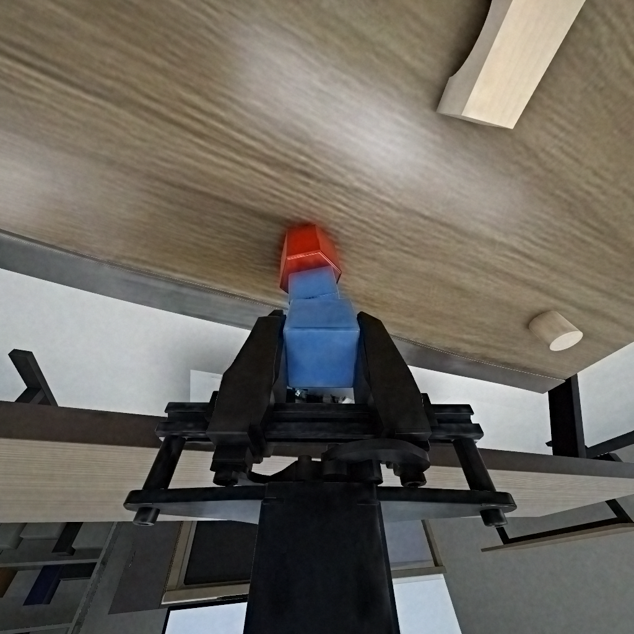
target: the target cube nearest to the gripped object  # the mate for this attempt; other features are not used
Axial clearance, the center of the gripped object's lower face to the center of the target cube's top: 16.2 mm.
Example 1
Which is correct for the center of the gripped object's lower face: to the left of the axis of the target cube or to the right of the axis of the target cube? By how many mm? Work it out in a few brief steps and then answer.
Leading end at x=320, y=325, target cube at x=317, y=316
Gap along the axis ≈ 16.2 mm
Pushed straight on, it lands at x=317, y=305
Its miss has a component of 1.3 px right
Scale that way ≈ 1.75 px/mm
Offset = 1.3 / 1.75 = 0.7 mm
Final answer: 0.7 mm right
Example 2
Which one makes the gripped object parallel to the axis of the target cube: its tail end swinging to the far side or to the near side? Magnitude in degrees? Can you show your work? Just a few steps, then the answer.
Leading end at x=320, y=325
20 mm back along its center line: x=320, y=347
If it were straight, that would be at x=324, y=356
The difference has a component of 8.0 px to the near side
At about 1.46 px/mm, that's 8.0 / 1.46 = 5.5 mm
Its tail end leans asin(5.5 / 20) = 16° that way, so its leading end points to the far side
Final answer: 16 degrees to the far side
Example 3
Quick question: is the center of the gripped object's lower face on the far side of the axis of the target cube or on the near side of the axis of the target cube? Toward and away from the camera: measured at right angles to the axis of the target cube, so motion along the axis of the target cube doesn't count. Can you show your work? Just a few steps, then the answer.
Leading end at x=320, y=325, target cube at x=317, y=316
Gap along the axis ≈ 16.2 mm
Pushed straight on, it lands at x=317, y=305
Its miss has a component of 10.9 px to the near side
Scale that way ≈ 1.33 px/mm
Offset = 10.9 / 1.33 = 8.2 mm
Final answer: near side
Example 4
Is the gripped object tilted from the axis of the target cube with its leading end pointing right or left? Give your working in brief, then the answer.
Leading end at x=320, y=325
20 mm back along its center line: x=320, y=347
If it were straight, that would be at x=324, y=356
The difference has a component of 2.1 px left
At about 2.25 px/mm, that's 2.1 / 2.25 = 0.9 mm
Its tail end leans asin(0.9 / 20) = 3° that way, so its leading end points right
Final answer: right
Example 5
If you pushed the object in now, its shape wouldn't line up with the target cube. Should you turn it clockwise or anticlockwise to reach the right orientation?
Turn it anticlockwise.
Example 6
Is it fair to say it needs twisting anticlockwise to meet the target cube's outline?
Yes
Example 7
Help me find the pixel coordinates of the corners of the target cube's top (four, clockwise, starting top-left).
x=287, y=301, x=338, y=291, x=344, y=330, x=299, y=338
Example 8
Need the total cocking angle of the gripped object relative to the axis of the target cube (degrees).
16
